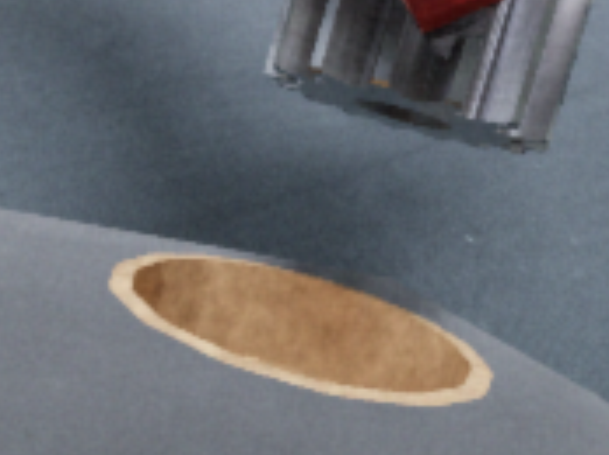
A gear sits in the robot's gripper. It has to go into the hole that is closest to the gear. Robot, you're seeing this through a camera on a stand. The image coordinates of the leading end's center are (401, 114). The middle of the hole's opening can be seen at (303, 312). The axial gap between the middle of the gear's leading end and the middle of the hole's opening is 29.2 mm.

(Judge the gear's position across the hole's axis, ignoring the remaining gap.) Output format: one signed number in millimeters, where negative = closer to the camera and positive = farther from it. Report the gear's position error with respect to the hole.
13.5
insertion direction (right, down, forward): [-0.26, 0.96, 0.07]

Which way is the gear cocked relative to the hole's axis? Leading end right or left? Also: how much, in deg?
1 deg left

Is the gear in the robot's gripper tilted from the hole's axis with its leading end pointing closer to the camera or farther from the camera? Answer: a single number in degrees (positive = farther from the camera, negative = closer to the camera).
-2
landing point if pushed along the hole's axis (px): (348, 301)
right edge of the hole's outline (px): (469, 361)
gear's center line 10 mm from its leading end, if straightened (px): (420, 48)
